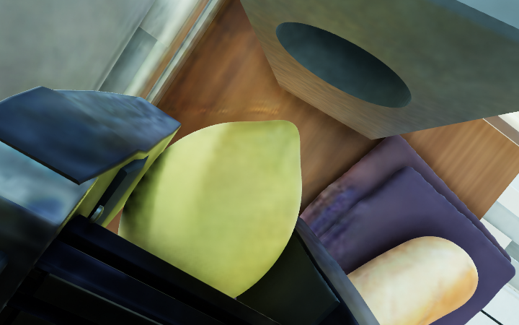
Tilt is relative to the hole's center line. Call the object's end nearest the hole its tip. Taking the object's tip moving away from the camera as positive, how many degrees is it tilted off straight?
-6°

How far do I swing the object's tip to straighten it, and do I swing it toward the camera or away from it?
6°, away from the camera

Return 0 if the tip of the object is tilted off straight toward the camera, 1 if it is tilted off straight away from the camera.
0

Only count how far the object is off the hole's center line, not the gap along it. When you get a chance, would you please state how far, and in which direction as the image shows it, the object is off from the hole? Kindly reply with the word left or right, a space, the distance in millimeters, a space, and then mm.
left 2.1 mm

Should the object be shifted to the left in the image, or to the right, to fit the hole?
It should be shifted to the right.

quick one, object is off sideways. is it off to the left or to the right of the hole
to the left

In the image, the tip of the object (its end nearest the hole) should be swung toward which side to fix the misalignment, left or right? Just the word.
left

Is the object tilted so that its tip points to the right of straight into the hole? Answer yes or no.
yes

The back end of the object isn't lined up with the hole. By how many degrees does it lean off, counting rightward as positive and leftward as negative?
-11°

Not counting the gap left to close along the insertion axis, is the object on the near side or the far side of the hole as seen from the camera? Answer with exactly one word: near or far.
far

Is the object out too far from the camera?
Yes

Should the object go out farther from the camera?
No
